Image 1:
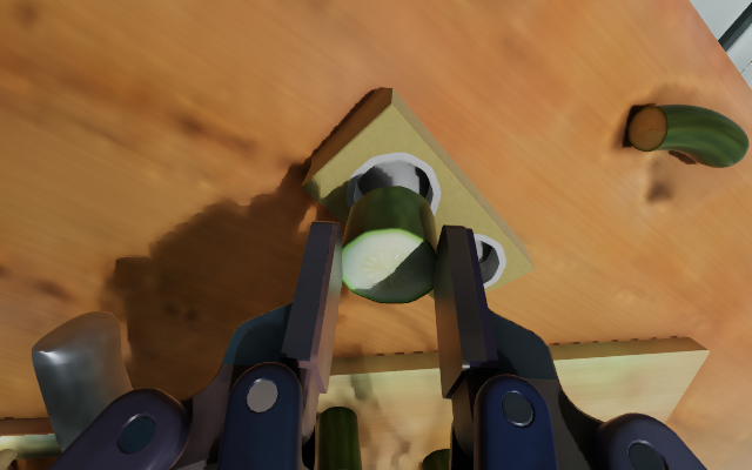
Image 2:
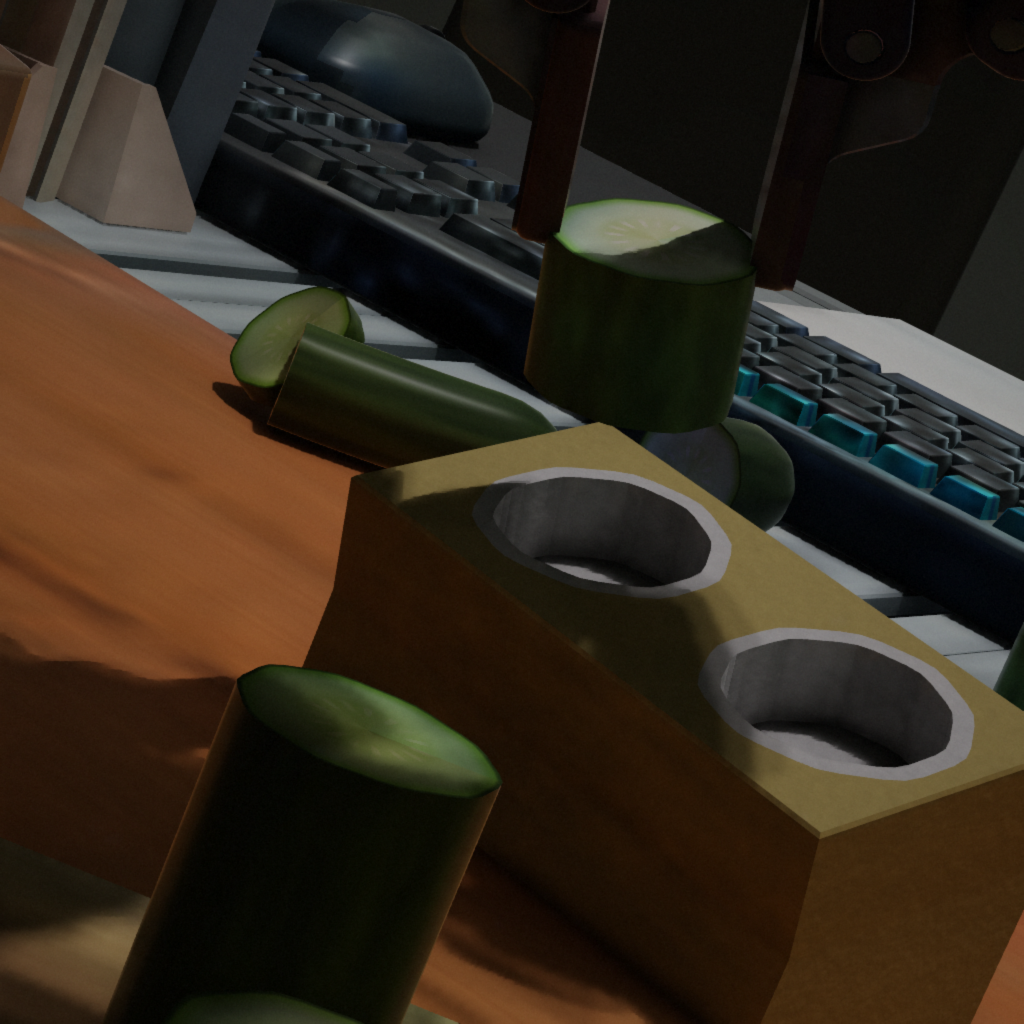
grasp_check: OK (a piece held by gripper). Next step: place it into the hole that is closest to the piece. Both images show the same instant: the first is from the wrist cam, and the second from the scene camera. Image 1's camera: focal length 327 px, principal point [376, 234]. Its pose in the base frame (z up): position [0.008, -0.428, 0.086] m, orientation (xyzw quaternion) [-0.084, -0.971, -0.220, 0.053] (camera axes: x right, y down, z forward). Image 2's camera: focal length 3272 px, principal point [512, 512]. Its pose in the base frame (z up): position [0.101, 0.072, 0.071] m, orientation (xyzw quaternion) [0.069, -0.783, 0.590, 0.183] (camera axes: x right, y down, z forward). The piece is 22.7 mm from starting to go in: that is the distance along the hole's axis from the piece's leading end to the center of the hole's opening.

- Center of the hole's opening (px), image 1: [393, 197]
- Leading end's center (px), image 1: [391, 224]
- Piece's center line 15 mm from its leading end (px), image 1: [389, 252]
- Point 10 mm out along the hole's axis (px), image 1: [393, 210]
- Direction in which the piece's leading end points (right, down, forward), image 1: [0.08, -0.61, 0.79]
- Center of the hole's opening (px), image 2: [604, 529]
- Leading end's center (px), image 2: [630, 384]
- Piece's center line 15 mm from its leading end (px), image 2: [647, 290]
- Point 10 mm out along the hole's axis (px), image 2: [616, 470]
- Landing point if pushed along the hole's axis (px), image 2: [602, 520]
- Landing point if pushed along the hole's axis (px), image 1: [392, 191]

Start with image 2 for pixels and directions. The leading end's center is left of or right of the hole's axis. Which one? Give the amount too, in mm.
0.5 mm left

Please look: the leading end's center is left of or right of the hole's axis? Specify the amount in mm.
0.5 mm left

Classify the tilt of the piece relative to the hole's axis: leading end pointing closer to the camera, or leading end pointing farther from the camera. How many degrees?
1° closer

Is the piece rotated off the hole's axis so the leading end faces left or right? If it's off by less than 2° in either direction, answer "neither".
neither

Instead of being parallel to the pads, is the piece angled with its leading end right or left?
Right

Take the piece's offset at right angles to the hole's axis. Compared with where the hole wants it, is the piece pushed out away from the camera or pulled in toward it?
Pushed out

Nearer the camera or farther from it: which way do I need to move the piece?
Nearer the camera.

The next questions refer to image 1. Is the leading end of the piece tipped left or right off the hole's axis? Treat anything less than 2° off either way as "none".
none
